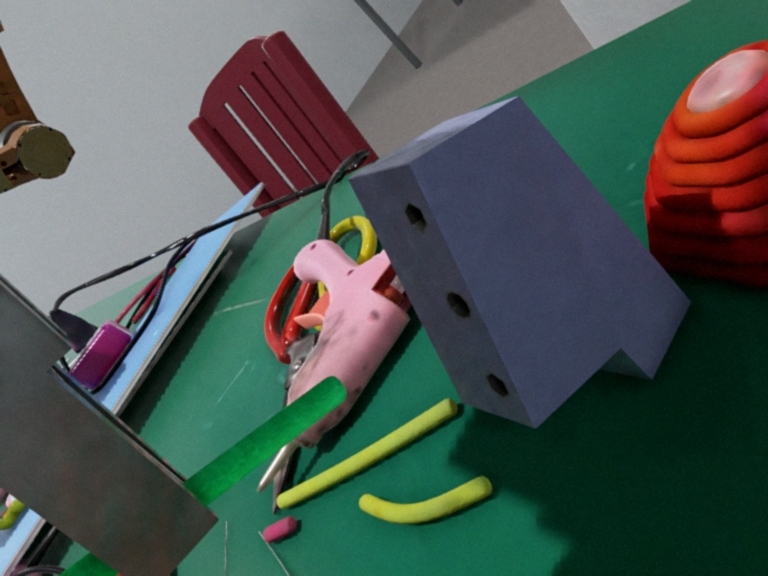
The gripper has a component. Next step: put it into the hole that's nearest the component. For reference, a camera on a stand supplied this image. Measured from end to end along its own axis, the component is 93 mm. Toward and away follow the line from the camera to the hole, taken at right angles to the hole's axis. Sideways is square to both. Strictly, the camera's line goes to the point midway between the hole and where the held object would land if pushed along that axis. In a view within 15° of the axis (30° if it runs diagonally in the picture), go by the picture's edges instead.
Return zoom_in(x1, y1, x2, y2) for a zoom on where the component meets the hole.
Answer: zoom_in(170, 140, 530, 500)
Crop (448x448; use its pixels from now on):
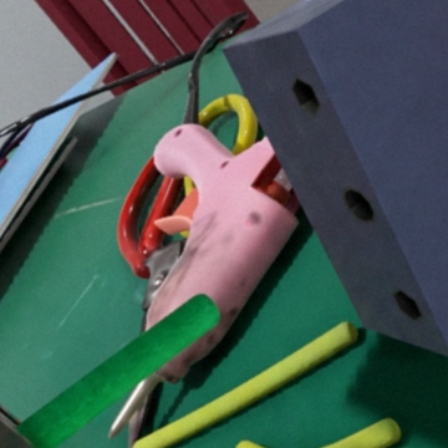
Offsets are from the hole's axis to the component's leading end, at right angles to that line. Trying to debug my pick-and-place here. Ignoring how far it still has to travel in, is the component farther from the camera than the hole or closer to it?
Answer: Closer
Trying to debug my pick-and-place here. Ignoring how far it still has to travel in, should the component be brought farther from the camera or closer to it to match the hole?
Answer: Farther
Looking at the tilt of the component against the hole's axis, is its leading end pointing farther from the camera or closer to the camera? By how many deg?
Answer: 1° farther
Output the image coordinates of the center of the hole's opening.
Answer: (358, 205)
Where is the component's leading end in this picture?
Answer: (212, 304)
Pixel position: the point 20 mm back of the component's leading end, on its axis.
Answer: (115, 378)
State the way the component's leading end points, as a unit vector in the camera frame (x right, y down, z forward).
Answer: [0.75, -0.53, 0.41]
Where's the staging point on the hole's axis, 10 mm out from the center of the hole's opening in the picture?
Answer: (320, 235)
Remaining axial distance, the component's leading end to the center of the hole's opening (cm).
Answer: 3.45 cm
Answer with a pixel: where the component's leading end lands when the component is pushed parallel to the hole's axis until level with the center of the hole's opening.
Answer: (354, 196)
